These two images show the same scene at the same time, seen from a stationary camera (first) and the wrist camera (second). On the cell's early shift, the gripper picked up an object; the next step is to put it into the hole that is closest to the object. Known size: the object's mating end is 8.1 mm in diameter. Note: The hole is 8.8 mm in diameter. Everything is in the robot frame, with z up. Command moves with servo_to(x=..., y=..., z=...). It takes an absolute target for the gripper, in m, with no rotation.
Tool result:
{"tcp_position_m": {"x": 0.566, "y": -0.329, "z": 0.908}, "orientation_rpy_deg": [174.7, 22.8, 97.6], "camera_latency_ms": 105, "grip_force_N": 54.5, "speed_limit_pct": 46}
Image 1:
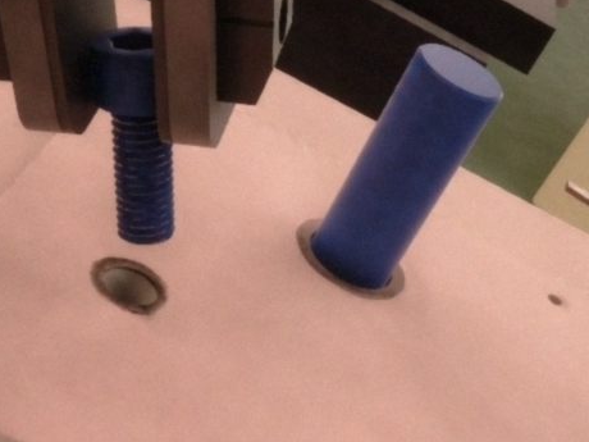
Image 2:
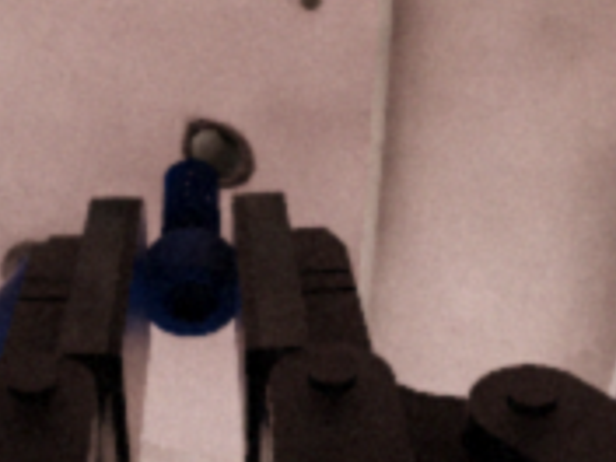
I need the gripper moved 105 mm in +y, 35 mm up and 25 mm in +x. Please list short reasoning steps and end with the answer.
Now at {"x": 0.566, "y": -0.329, "z": 0.908}
Move by {"x": 0.025, "y": 0.105, "z": 0.035}
x: 0.566 + 0.025 = 0.591
y: -0.329 + 0.105 = -0.224
z: 0.908 + 0.035 = 0.943
Answer: servo_to(x=0.591, y=-0.224, z=0.943)
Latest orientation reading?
[174.7, 22.8, 97.6]
